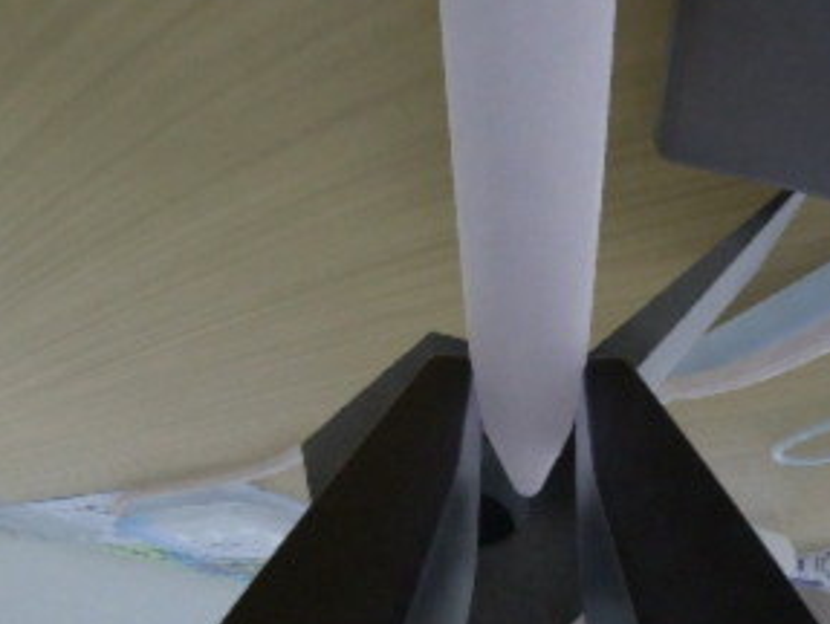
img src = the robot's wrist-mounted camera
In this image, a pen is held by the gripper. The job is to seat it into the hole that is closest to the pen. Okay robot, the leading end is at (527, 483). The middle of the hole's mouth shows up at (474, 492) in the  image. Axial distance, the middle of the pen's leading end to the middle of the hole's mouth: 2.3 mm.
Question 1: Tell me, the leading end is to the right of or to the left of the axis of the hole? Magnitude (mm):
6 mm right
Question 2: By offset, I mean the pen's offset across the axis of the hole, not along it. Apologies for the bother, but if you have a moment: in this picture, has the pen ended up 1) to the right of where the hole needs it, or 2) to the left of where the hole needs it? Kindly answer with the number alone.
1
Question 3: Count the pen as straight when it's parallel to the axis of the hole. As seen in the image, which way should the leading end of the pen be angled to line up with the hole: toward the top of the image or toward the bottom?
top
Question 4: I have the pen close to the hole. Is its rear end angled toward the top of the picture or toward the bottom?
Top
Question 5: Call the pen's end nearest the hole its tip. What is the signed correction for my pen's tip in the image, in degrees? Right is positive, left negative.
-4°
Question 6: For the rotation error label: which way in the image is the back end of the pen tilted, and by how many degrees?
Left, 4°
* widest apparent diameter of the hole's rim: 111 px
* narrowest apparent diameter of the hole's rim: 107 px
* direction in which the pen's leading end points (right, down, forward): [0.02, 0.58, 0.81]
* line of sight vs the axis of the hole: 14°
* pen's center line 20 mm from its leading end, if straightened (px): (546, 421)
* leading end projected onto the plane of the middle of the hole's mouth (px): (526, 489)
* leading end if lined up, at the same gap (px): (474, 487)
